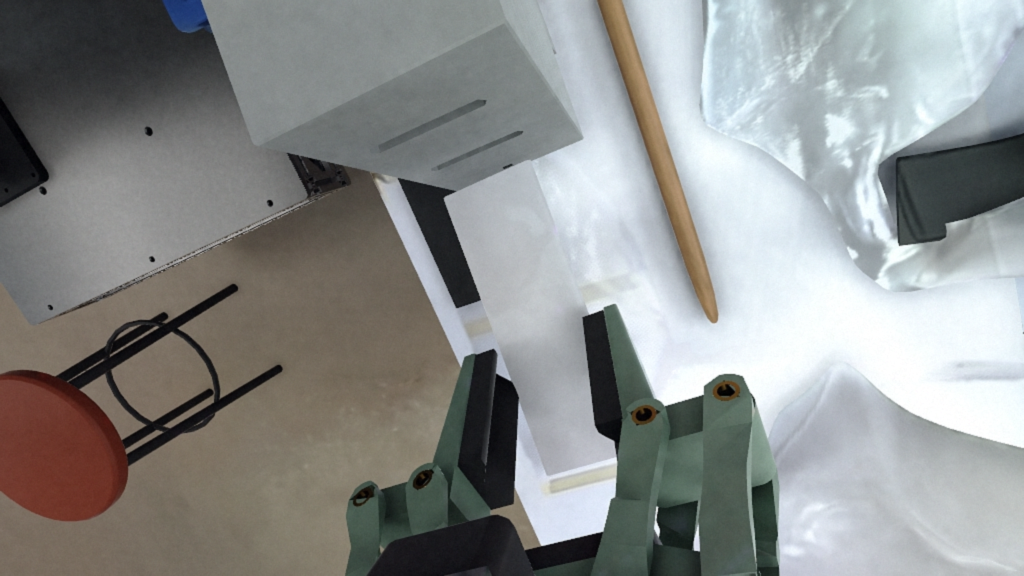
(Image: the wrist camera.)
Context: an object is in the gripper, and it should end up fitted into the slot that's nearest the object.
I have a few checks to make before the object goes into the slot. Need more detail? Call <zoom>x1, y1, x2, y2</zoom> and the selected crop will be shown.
<zoom>180, 0, 650, 470</zoom>
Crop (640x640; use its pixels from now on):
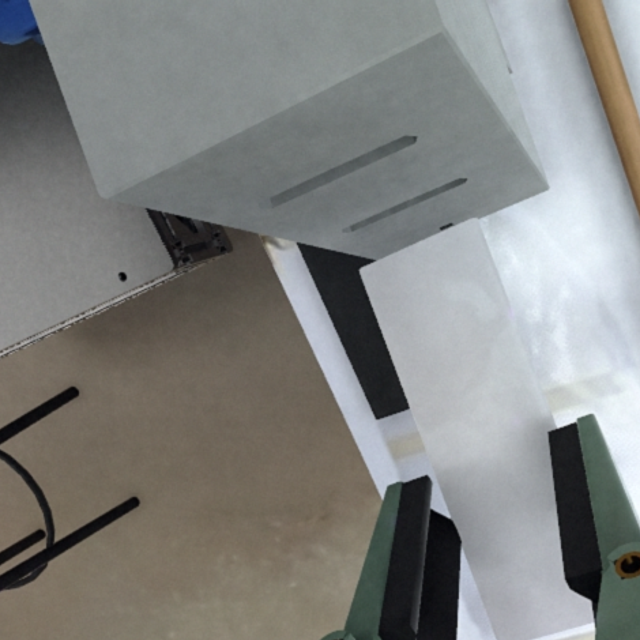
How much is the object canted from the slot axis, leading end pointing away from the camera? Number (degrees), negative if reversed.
3
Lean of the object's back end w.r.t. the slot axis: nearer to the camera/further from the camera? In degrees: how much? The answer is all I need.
3° nearer
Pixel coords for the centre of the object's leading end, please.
[416, 244]
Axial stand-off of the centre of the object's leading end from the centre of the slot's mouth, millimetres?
11.1 mm
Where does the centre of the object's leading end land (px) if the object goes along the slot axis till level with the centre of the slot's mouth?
[402, 205]
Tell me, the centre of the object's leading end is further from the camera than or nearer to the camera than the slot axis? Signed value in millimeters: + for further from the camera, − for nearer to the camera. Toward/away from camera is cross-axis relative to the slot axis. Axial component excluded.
-0.8
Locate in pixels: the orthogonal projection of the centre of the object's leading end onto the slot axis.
[416, 244]
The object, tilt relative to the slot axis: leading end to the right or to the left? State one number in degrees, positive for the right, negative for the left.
-1
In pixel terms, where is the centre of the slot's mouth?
[403, 206]
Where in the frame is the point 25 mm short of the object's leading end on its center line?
[448, 330]
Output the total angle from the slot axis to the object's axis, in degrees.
3
